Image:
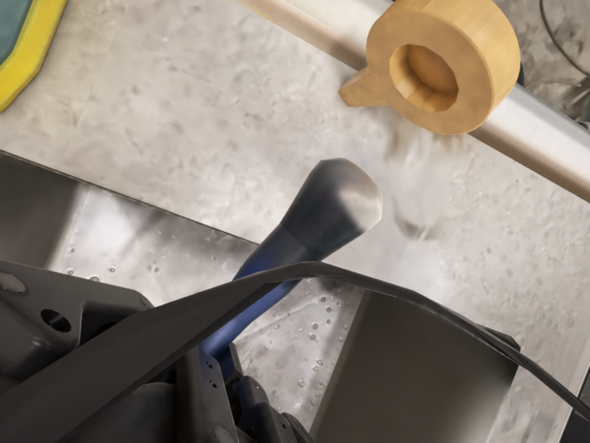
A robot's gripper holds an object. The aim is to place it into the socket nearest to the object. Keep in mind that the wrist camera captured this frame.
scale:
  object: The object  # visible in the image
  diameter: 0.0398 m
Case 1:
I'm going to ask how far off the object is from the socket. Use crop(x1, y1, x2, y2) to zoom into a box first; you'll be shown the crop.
crop(220, 0, 580, 360)
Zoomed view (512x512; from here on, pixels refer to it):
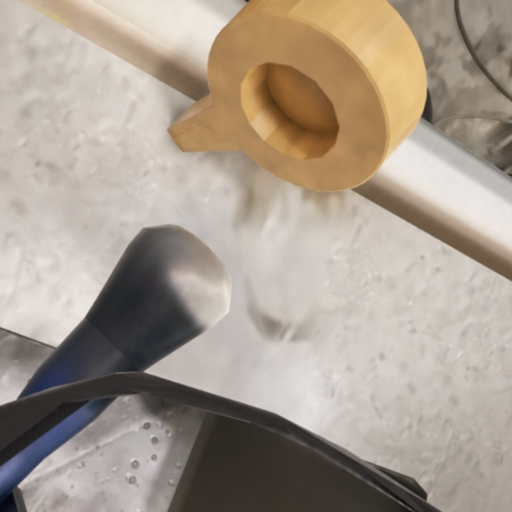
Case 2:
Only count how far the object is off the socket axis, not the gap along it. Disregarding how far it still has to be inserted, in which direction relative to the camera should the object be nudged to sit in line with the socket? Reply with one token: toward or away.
away
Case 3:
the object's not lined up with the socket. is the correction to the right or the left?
to the left
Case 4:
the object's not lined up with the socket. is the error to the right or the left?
to the right
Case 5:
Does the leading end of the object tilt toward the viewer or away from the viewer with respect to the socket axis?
toward
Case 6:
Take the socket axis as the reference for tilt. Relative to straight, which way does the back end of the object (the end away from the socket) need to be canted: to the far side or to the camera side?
Camera side
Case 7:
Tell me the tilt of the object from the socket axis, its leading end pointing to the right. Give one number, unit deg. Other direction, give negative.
2
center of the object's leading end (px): [198, 256]
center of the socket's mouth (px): [286, 114]
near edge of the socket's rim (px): [315, 80]
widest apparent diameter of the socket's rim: 114 px
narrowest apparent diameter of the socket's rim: 77 px
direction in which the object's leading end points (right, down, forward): [0.70, -0.71, 0.06]
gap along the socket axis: 62.0 mm
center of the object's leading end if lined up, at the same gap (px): [171, 238]
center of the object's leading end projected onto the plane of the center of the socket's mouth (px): [315, 128]
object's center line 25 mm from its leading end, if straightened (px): [148, 310]
